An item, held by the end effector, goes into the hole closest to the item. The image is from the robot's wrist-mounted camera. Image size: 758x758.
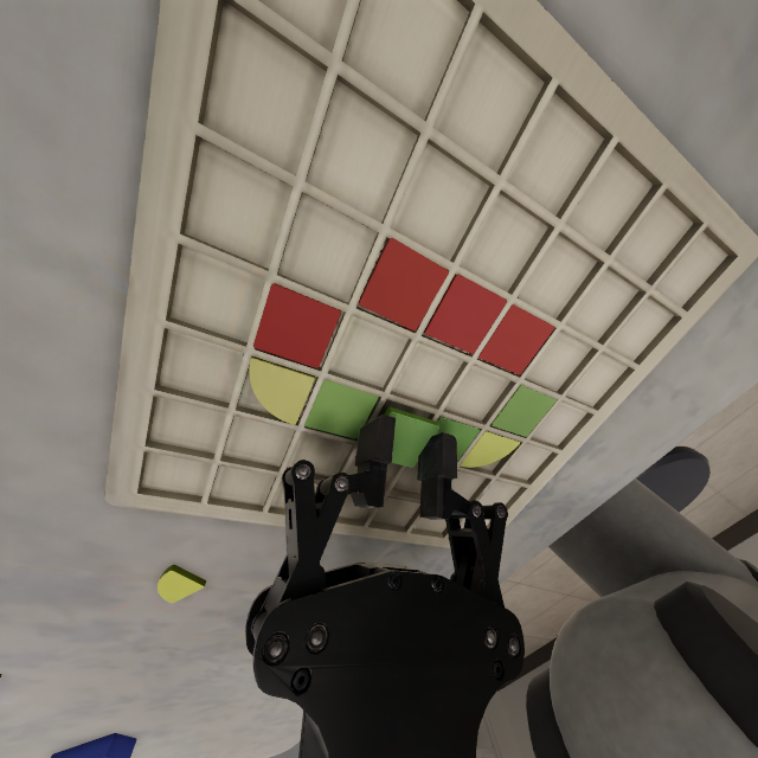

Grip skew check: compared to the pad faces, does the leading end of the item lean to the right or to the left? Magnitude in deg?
Can't tell exactly from this view: somewhere between 27° left and 11° right. A closer look or another angle would help.
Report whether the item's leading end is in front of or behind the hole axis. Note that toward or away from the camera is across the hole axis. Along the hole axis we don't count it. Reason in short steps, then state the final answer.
Leading end at (400, 436), hole at (399, 428)
Gap along the axis ≈ 7.4 mm
Pushed straight in, it lands at (397, 426)
Its miss has a component of 2.7 px toward the viewer
Scale that way ≈ 1.6 px/mm
Offset = 2.7 / 1.6 = 1.7 mm
Answer: in front
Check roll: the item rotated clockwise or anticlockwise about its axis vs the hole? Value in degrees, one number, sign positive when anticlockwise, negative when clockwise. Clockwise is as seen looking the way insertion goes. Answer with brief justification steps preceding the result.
Across its leading end, its midline runs from (375, 429) to (424, 443)
Matched to the hole, that would run from (375, 429) to (424, 442)
So it's rolled about 0°
Answer: 0
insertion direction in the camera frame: [-0.17, -0.48, 0.86]
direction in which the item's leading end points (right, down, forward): [-0.17, -0.47, 0.87]
